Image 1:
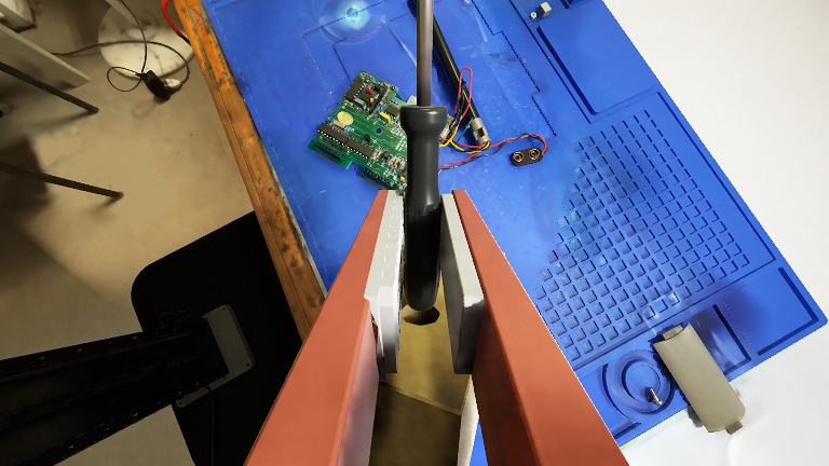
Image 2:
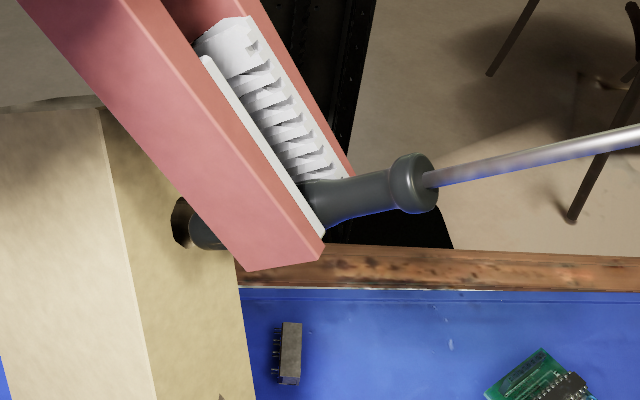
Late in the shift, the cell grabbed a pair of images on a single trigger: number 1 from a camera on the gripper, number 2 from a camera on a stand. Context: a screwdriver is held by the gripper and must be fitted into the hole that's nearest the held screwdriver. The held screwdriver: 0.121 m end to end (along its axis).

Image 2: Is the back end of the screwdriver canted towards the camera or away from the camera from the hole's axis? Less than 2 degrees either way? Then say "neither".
towards
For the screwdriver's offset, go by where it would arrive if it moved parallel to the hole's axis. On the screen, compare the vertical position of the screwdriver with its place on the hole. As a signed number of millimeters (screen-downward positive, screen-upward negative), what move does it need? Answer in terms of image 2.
-2.1 mm
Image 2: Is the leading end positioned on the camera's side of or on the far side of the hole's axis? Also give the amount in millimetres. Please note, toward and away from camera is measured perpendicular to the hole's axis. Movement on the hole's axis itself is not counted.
1.5 mm to the far side
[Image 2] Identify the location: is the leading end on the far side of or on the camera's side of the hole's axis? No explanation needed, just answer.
far side
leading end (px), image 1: [420, 303]
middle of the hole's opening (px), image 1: [419, 313]
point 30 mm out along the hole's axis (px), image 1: [422, 222]
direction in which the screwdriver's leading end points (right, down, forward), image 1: [0.00, 0.87, 0.49]
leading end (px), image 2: [200, 230]
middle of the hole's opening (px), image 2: [189, 220]
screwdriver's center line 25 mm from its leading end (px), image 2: [281, 212]
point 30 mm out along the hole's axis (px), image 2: [301, 226]
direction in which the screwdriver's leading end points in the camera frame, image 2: [-0.79, 0.18, 0.59]
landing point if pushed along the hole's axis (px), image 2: [193, 230]
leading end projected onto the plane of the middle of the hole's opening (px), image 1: [420, 309]
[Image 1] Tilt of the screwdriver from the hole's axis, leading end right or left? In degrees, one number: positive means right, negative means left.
+1
